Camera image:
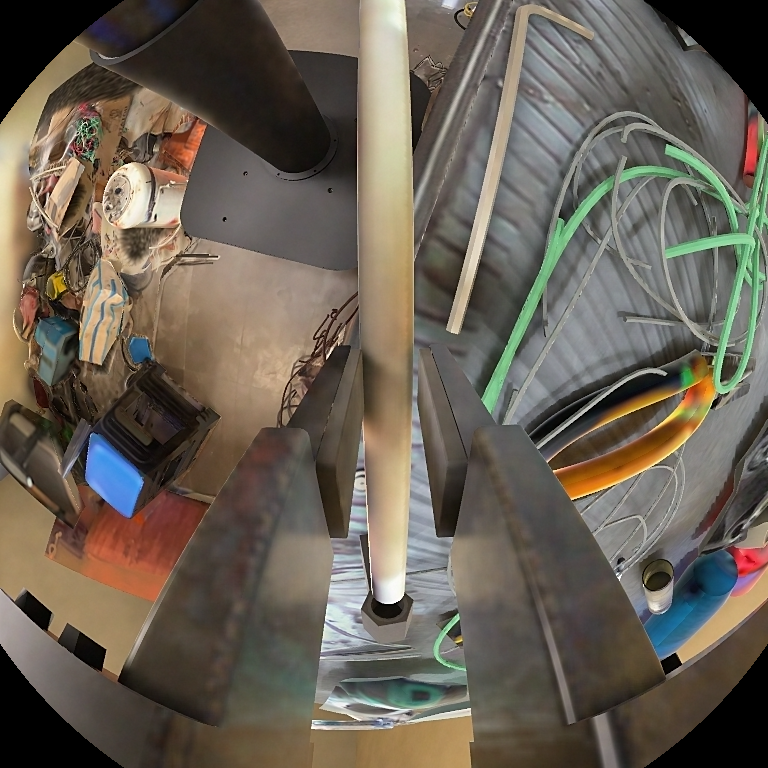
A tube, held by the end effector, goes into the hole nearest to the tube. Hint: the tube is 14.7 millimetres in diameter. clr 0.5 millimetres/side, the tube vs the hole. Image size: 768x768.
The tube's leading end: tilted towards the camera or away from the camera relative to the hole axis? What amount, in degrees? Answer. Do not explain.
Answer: towards, 4°
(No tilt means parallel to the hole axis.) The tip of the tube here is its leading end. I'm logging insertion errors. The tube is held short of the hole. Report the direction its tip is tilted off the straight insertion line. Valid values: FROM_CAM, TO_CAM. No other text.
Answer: TO_CAM
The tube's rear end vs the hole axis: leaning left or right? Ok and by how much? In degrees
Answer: 0°
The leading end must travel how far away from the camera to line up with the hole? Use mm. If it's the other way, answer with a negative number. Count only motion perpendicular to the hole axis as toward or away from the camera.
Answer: -1.5
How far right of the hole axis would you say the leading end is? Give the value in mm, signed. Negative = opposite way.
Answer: 0.4
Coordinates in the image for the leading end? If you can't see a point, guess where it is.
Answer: (388, 591)
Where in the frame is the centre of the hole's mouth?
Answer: (387, 604)
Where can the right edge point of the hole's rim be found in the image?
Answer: (404, 604)
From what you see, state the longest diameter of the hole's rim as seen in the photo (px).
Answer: 33 px
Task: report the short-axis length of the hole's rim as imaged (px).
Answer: 27 px
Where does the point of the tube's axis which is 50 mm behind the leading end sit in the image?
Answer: (387, 515)
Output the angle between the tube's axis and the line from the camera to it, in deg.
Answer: 34°
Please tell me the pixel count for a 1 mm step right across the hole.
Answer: 2.1
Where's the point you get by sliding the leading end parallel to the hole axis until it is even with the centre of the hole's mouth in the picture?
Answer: (388, 602)
